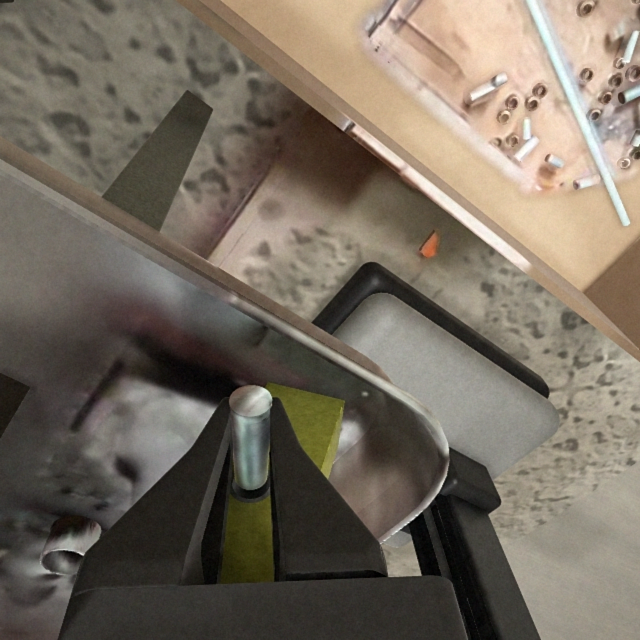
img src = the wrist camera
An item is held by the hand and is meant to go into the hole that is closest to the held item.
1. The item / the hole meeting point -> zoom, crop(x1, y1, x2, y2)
crop(120, 350, 330, 560)
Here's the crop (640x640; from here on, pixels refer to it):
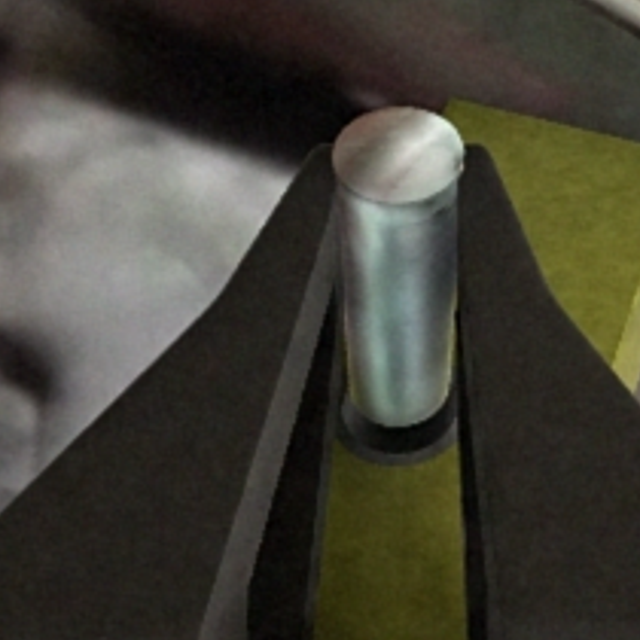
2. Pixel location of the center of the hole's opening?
x=400, y=405
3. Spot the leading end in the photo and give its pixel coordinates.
x=399, y=385
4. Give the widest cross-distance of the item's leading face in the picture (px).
100 px
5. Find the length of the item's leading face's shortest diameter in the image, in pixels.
84 px
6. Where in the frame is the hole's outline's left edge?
x=342, y=407
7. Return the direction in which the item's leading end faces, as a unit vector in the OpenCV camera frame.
[-0.08, 0.79, 0.60]
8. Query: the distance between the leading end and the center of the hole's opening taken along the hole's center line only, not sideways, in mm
7.8 mm
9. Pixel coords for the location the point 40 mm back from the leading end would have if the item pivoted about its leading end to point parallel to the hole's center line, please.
x=400, y=138
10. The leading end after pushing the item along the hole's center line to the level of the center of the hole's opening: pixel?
x=399, y=427
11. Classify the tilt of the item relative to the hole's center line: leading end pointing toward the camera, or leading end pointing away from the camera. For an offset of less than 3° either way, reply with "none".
away
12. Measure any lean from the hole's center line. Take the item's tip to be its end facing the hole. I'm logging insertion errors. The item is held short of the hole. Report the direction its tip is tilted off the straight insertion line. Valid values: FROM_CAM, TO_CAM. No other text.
FROM_CAM
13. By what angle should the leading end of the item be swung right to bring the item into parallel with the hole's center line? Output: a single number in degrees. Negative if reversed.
0
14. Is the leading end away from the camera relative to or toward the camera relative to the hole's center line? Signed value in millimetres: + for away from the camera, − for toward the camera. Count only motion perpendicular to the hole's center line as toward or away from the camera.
-3.3
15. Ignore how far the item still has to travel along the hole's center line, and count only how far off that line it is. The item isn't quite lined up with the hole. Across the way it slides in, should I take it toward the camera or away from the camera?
away
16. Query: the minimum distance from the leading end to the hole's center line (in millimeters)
3.3 mm
